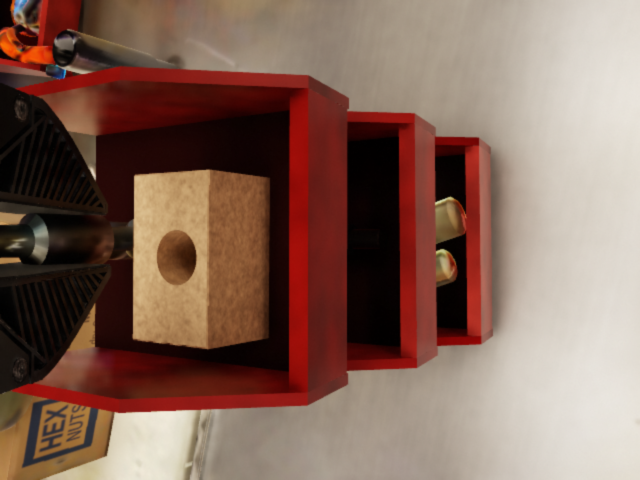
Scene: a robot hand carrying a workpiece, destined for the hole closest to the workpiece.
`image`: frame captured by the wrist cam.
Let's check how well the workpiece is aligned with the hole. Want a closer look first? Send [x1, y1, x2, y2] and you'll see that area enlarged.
[20, 100, 280, 360]
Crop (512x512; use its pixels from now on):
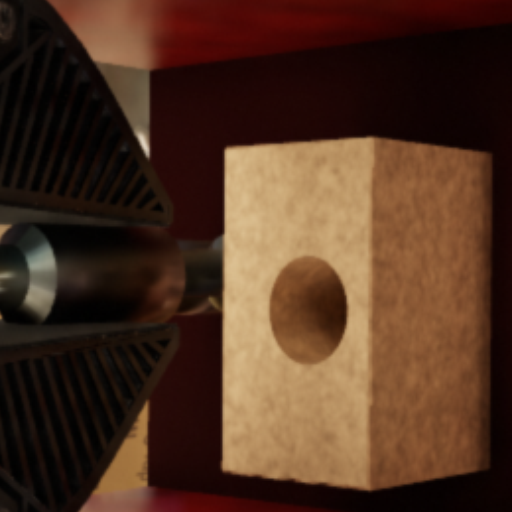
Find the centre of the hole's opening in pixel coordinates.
[307, 310]
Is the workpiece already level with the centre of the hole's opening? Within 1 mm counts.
No
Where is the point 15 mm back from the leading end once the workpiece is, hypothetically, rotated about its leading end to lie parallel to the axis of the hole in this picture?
[64, 274]
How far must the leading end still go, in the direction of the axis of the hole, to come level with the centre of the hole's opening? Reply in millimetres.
29.7 mm
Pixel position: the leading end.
[152, 275]
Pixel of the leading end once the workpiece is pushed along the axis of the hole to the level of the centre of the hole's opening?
[296, 276]
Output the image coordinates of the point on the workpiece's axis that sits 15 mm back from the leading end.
[65, 276]
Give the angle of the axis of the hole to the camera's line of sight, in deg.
45
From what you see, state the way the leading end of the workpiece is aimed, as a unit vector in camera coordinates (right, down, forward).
[0.54, -0.01, 0.84]
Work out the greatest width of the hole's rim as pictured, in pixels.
109
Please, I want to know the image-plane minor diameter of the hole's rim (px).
78
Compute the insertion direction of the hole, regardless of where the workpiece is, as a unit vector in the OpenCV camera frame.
[0.55, 0.01, 0.84]
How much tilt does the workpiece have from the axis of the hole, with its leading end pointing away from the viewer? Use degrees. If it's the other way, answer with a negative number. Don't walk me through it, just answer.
0
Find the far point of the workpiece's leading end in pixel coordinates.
[119, 276]
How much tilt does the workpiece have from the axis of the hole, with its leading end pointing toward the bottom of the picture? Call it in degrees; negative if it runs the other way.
-1
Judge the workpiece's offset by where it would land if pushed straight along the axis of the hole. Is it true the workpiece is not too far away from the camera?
No
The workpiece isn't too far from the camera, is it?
Yes, it is.
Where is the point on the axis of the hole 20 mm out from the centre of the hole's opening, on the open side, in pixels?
[214, 312]
